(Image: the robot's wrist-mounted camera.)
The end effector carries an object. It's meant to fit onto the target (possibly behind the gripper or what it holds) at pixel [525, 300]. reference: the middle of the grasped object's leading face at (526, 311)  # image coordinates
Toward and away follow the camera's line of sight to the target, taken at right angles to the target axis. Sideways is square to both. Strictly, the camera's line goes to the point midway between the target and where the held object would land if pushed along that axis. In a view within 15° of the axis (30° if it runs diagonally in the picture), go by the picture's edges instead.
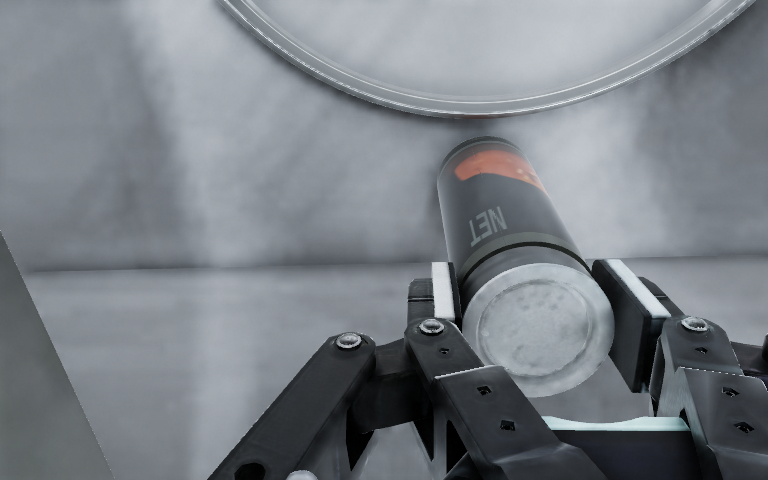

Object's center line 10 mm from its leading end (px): (534, 329)
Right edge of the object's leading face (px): (597, 290)
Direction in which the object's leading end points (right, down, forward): [0.04, -0.36, 0.93]
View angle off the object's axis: 31 deg
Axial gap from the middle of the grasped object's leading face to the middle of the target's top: 4.6 mm
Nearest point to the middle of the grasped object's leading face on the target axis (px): (528, 310)
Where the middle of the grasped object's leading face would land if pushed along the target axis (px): (523, 302)
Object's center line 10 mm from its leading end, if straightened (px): (534, 334)
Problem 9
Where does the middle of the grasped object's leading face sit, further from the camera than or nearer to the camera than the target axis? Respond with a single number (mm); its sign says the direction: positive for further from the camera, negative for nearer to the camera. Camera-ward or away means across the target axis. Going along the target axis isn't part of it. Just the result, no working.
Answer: 0.3
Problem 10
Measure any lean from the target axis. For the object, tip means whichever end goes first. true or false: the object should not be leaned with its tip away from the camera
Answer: true
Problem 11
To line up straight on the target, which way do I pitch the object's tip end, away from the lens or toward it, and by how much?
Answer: Toward the lens, 9°
